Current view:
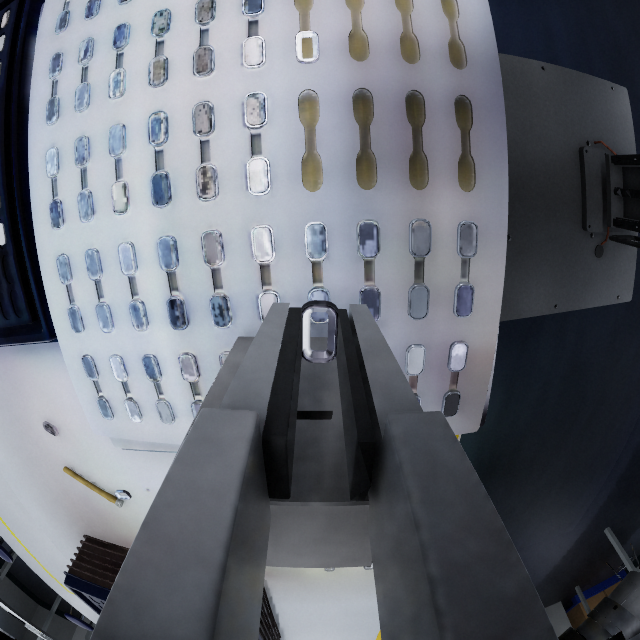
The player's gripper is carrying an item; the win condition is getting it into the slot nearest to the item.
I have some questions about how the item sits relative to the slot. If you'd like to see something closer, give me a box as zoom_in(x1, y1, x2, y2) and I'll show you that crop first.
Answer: zoom_in(240, 300, 410, 470)
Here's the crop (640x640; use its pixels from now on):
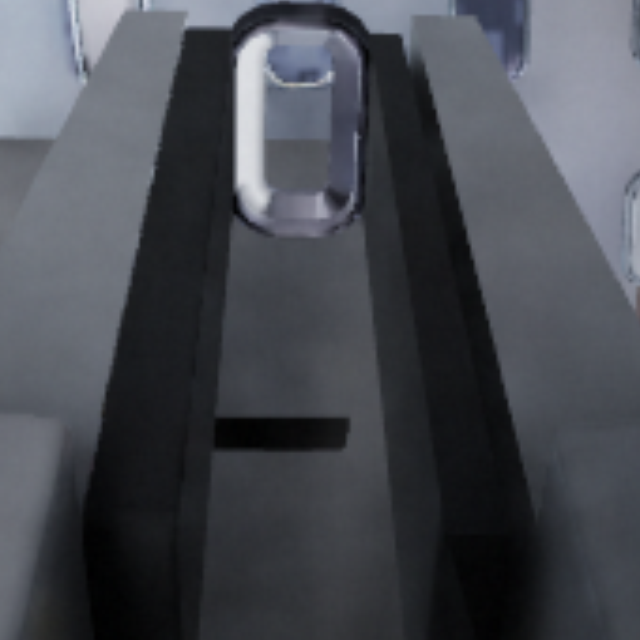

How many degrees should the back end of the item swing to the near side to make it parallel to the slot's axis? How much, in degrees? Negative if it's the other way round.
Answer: -2

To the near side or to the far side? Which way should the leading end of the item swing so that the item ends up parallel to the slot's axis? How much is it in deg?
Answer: Near side, 2°
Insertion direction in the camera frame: [0.00, 0.94, 0.34]

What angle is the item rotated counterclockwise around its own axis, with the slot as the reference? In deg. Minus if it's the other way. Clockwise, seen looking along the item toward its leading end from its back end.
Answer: -1
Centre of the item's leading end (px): (295, 234)
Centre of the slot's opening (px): (273, 433)
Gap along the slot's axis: 16.4 mm
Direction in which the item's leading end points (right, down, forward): [-0.02, 0.92, 0.38]
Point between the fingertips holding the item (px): (297, 114)
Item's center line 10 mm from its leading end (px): (298, 95)
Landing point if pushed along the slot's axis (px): (295, 433)
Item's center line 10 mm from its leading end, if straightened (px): (295, 92)

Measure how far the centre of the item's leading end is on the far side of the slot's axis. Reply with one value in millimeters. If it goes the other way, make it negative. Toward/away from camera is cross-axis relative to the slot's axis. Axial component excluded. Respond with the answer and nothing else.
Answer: 0.0

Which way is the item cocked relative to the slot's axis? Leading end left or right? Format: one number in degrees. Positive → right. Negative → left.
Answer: -1
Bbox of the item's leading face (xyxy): [234, 223, 356, 245]
